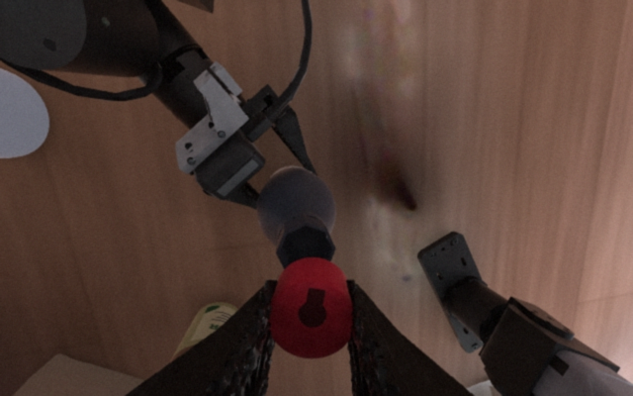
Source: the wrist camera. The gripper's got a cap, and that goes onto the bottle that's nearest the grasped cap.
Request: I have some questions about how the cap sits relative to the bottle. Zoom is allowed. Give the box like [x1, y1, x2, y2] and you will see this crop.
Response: [170, 166, 400, 396]
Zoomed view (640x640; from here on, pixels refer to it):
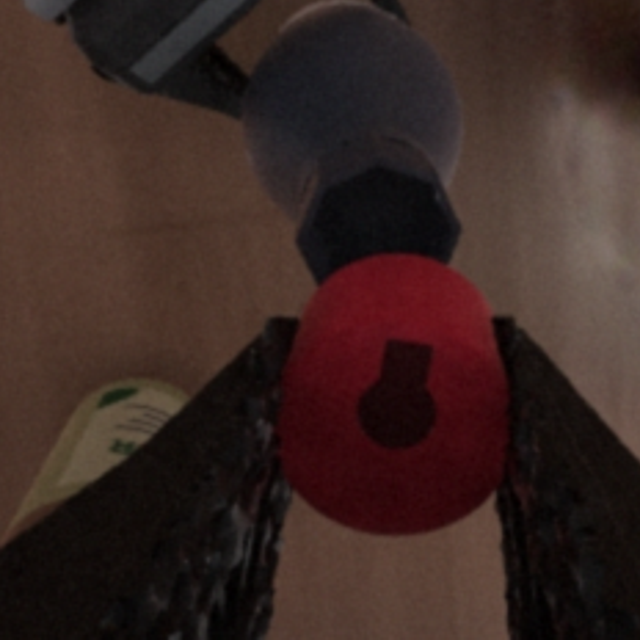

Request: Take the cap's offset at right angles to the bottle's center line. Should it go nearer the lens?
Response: Yes

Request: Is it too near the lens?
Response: No

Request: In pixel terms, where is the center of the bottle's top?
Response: (380,236)

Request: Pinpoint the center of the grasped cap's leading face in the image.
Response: (398,346)

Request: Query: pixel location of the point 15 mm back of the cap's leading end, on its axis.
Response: (394,413)

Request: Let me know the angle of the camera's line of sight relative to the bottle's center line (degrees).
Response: 24°

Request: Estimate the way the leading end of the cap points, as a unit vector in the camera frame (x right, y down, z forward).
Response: [0.02, -0.19, 0.98]

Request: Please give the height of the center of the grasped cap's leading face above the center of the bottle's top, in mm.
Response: 5 mm

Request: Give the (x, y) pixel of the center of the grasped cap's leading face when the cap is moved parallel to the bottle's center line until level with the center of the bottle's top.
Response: (394,329)

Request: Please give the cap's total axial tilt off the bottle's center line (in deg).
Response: 9°
